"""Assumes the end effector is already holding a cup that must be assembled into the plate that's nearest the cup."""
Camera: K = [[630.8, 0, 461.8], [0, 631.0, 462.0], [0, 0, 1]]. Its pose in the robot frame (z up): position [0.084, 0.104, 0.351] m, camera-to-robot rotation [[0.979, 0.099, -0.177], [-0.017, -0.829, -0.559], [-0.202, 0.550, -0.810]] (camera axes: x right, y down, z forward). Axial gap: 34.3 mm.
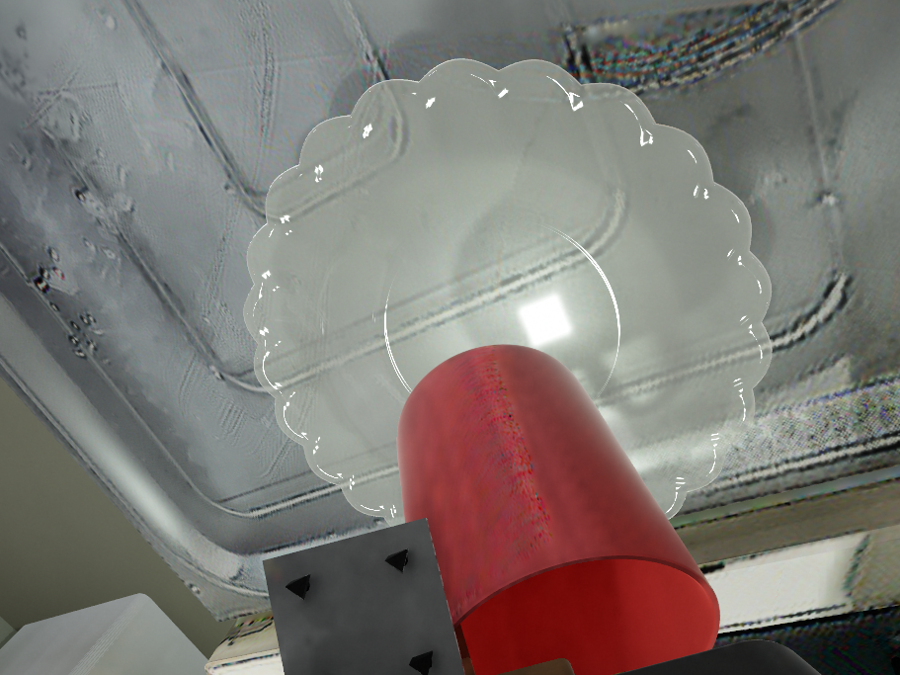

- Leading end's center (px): [492, 428]
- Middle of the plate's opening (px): [488, 366]
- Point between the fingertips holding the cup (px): [432, 636]
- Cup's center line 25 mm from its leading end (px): [507, 467]
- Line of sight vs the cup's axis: 37°
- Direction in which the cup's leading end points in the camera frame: [-0.17, -0.60, 0.78]
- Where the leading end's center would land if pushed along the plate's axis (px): [505, 387]
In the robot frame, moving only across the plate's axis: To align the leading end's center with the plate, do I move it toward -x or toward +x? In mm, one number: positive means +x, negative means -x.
-8
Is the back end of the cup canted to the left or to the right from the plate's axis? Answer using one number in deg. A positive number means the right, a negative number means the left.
22
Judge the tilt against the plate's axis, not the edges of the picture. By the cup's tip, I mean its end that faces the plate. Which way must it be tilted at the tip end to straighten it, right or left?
right
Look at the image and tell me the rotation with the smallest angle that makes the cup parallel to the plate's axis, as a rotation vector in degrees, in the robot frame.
[-4, -21, 0]
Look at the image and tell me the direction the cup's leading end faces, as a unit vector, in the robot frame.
[-0.36, 0.07, -0.93]
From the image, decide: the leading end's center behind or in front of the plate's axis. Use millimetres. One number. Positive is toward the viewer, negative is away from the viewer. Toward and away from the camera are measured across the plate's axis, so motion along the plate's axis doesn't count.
-7
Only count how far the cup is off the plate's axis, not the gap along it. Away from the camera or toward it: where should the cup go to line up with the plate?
Toward it
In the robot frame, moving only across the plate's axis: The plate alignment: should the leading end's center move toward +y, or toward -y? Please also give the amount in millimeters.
+y, 10 mm
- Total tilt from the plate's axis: 22°
